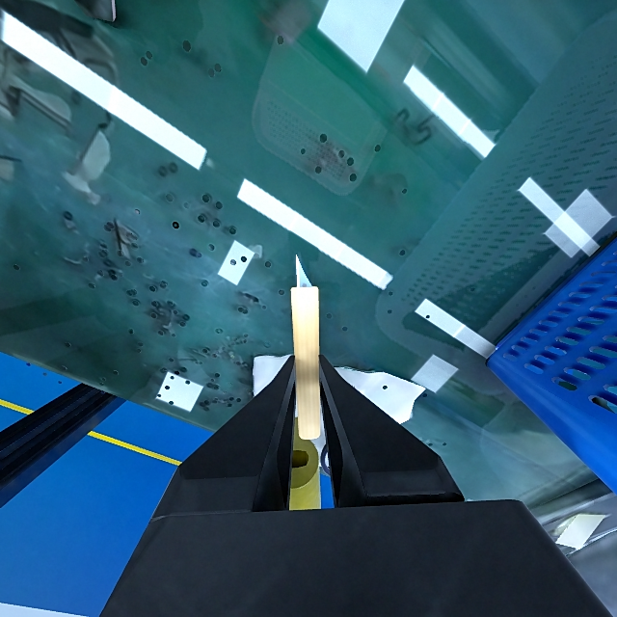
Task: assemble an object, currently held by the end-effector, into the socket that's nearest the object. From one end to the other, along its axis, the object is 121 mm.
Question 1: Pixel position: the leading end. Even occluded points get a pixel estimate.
[309, 436]

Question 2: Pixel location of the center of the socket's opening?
[295, 458]

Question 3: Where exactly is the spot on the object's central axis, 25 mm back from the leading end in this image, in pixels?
[308, 405]

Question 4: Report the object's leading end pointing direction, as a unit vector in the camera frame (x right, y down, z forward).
[0.03, 0.97, 0.23]

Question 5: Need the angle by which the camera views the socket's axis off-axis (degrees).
32°

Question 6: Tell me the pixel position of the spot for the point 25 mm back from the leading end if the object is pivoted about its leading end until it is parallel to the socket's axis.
[307, 408]

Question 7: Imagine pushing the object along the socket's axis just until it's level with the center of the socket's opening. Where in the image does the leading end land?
[311, 461]

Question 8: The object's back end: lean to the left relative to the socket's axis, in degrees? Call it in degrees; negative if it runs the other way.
-2

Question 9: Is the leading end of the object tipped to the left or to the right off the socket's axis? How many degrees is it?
left, 2°

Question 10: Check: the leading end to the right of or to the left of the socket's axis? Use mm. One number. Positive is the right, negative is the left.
11.8

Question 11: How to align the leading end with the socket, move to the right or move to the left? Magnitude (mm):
left, 11.8 mm

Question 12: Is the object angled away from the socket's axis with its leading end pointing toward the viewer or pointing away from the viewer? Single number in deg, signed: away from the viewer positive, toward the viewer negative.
-5

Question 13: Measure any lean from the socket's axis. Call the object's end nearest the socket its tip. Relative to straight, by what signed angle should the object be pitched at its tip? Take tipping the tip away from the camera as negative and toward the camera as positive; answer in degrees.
-5°

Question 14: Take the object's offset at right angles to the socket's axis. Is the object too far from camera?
No
